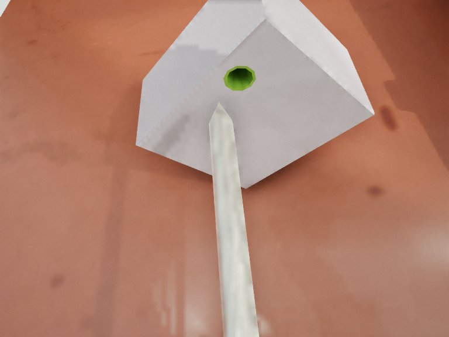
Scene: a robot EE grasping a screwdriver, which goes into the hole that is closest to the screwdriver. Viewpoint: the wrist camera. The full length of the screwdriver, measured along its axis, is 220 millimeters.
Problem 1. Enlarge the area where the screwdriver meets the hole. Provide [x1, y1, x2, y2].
[130, 40, 300, 210]
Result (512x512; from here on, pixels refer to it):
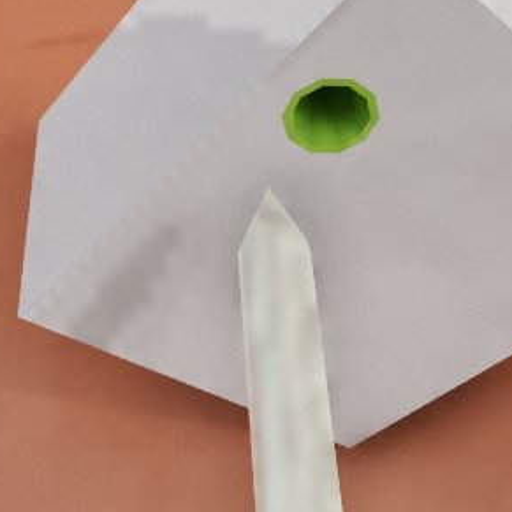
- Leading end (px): (268, 187)
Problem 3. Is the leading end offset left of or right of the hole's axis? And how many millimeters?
5.0 mm left
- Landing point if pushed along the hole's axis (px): (261, 103)
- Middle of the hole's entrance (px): (330, 117)
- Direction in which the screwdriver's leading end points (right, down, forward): [-0.08, -0.84, 0.54]
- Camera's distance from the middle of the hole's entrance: 7.5 cm
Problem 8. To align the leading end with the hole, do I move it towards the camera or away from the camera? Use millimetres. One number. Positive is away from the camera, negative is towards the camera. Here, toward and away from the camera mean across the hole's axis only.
+2.1
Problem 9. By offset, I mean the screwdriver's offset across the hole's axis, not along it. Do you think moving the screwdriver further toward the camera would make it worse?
Yes
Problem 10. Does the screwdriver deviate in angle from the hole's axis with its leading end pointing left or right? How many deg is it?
1° left
